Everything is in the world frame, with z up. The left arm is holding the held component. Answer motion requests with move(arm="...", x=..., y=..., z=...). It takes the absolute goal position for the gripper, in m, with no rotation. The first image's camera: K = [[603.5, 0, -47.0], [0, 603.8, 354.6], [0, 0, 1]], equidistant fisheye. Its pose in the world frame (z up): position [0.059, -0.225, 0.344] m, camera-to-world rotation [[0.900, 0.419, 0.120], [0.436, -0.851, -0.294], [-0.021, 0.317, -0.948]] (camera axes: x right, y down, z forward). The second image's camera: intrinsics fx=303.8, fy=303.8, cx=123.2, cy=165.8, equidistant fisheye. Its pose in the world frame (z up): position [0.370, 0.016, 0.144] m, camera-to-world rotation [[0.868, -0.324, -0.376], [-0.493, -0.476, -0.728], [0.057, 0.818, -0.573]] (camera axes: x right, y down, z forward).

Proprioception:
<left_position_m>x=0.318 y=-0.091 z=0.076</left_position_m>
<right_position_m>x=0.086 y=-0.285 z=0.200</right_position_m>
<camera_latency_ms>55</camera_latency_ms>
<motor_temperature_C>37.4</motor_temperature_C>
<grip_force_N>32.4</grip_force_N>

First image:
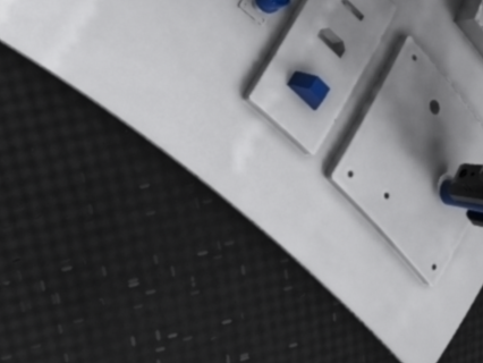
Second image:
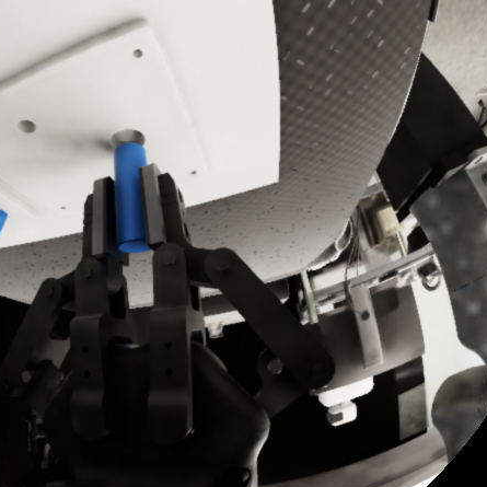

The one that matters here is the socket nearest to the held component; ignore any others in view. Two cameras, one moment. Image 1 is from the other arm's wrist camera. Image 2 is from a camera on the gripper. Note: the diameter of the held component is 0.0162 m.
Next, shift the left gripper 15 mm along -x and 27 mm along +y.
move(arm="left", x=0.303, y=-0.064, z=0.076)
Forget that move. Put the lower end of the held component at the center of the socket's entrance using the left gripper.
move(arm="left", x=0.319, y=-0.087, z=0.072)
